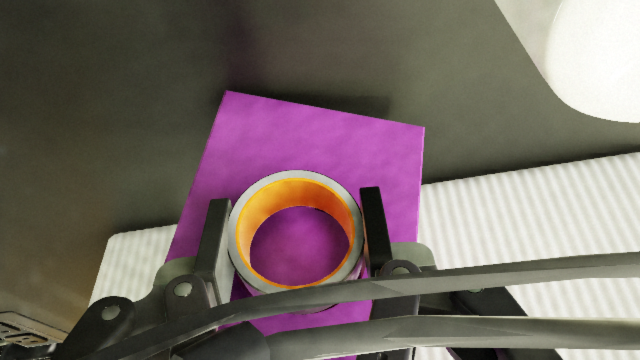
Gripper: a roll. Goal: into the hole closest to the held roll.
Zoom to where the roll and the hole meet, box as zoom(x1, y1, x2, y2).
zoom(150, 100, 410, 360)
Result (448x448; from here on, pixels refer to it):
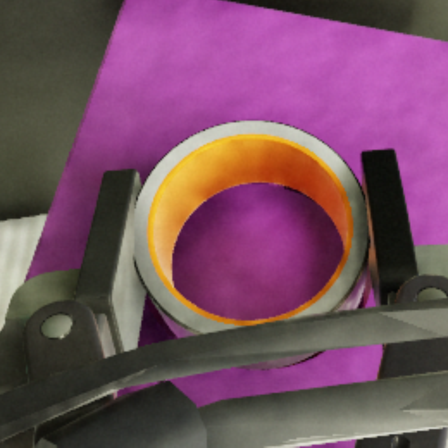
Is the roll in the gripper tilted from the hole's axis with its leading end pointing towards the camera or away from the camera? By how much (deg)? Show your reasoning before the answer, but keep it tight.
Leading end at [258, 262]
20 mm back along its center line: [254, 230]
If it were straight, that would be at [264, 220]
The difference has a component of 10.9 px towards the camera
At about 4.56 px/mm, that's 10.9 / 4.56 = 2.4 mm
Its back end leans asin(2.4 / 20) = 7° that way, so its leading end points away from the camera
Answer: away, 7 deg
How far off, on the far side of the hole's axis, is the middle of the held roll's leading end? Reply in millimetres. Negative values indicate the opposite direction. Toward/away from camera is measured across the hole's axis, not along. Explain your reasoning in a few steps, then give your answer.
Leading end at [258, 262], hole at [257, 255]
Gap along the axis ≈ 3.4 mm
Pushed straight in, it lands at [257, 268]
Its miss has a component of 13.1 px towards the camera
Scale that way ≈ 4.17 px/mm
Offset = 13.1 / 4.17 = 3.1 mm
Answer: -3.1
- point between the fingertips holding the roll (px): [252, 186]
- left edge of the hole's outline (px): [139, 239]
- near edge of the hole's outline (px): [240, 371]
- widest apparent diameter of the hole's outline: 237 px
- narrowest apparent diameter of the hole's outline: 213 px
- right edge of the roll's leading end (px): [366, 274]
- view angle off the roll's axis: 18 deg
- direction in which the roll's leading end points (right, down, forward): [0.00, 0.44, 0.90]
